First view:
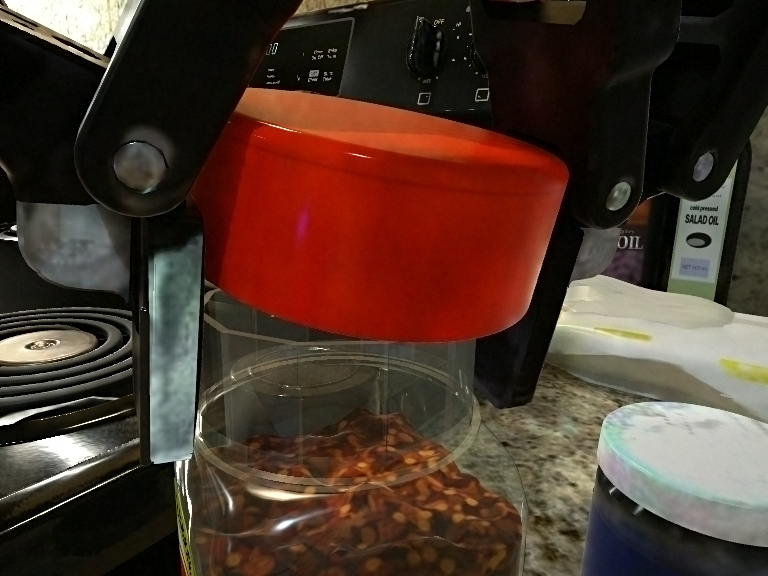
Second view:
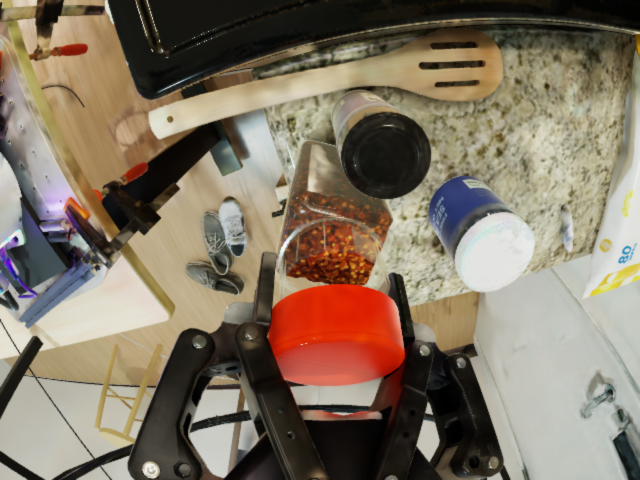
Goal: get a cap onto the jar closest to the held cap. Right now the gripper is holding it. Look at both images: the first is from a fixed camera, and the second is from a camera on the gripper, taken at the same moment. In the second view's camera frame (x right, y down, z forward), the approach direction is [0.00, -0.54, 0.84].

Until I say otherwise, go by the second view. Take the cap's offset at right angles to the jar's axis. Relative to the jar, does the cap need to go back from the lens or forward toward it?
Forward toward the lens, 8 mm.
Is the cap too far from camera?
Yes
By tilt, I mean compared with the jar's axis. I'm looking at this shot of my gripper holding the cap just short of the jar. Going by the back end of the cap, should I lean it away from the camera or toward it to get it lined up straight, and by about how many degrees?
Toward the camera, 14°
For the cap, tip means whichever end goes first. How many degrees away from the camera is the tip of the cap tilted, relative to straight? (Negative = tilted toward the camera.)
-14°
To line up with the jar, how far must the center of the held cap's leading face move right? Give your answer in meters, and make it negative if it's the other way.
0.001
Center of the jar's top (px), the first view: (337, 299)
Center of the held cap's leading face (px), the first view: (363, 257)
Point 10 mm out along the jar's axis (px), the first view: (337, 245)
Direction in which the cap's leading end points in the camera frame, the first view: [-0.18, 0.90, 0.39]
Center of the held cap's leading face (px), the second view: (334, 320)
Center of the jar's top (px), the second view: (334, 294)
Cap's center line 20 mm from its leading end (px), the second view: (336, 363)
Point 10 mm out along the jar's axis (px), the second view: (335, 310)
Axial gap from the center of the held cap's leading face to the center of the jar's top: 0.009 m
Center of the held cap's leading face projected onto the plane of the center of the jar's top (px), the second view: (333, 306)
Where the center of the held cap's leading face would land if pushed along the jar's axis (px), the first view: (363, 308)
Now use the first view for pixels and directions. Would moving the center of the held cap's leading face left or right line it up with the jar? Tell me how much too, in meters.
Left, 0.005 m
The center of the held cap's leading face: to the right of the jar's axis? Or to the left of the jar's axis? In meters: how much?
Right, 0.005 m
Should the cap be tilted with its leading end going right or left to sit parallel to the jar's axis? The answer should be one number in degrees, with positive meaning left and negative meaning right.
-9
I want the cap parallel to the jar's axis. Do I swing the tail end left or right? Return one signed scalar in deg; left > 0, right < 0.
9
